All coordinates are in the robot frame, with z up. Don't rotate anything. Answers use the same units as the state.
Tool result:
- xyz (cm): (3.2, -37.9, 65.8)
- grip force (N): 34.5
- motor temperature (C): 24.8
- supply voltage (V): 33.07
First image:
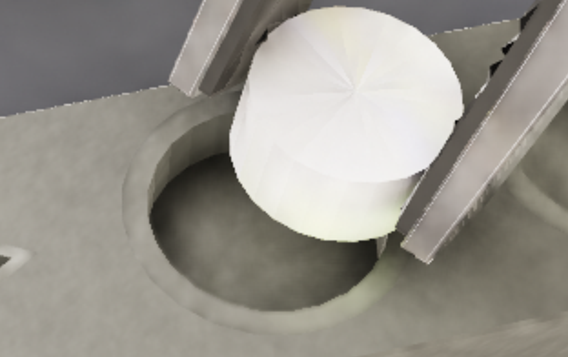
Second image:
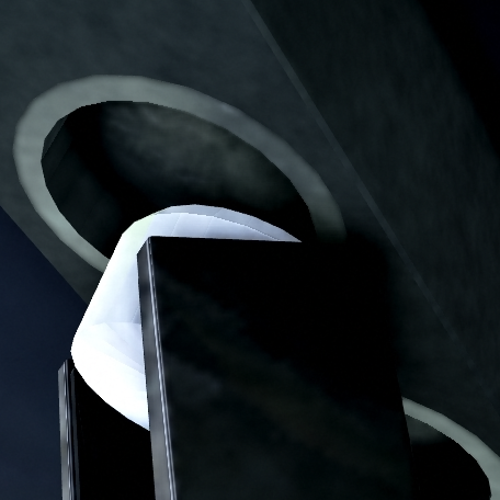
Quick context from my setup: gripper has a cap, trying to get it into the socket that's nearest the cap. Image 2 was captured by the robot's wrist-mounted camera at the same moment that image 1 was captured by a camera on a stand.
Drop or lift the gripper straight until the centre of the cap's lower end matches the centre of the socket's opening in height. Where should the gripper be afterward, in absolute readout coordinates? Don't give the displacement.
(3.2, -37.9, 65.6)
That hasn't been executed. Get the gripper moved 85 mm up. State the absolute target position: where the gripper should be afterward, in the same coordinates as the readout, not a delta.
(3.2, -37.9, 74.3)
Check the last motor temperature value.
24.8 C
